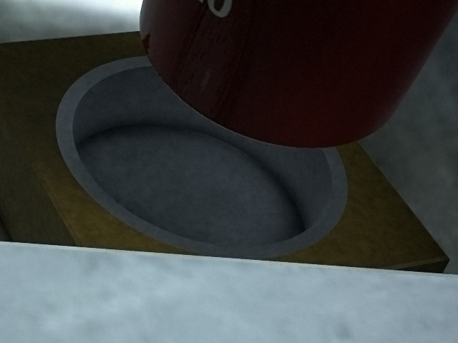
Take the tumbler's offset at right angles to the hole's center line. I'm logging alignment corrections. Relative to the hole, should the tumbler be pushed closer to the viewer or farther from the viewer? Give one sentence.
It should be pushed farther from the viewer.
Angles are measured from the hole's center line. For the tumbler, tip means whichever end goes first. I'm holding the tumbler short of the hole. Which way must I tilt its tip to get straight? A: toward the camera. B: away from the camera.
A
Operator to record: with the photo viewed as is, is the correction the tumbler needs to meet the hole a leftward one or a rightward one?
Leftward
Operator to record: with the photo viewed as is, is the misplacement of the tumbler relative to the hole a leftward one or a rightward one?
Rightward
